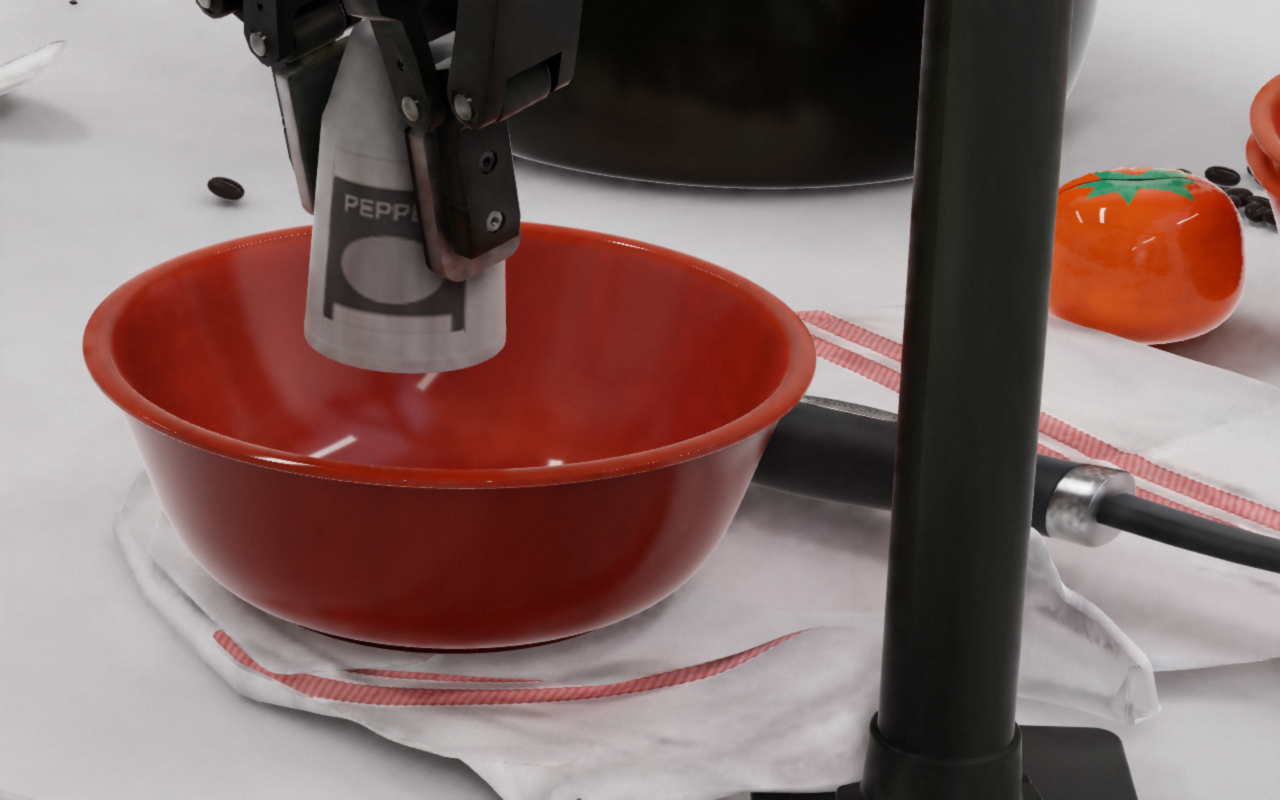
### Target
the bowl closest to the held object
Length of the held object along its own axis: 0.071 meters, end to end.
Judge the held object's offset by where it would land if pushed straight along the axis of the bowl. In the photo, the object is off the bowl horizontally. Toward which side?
The left side
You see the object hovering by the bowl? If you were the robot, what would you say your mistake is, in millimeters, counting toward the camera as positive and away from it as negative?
+11.4 mm
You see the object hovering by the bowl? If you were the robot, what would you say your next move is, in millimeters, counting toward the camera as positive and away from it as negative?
-11.4 mm
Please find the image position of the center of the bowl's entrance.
[451, 335]
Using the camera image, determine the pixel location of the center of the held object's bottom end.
[405, 336]
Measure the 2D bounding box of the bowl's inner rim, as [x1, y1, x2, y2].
[108, 222, 791, 468]
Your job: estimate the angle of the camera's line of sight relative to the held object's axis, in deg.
69
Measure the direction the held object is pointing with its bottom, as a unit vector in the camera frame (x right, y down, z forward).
[-0.06, 0.92, 0.38]
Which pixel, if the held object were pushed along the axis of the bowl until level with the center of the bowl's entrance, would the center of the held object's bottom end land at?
[404, 353]
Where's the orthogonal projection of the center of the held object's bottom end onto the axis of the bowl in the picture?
[452, 319]
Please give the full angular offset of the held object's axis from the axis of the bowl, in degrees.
1
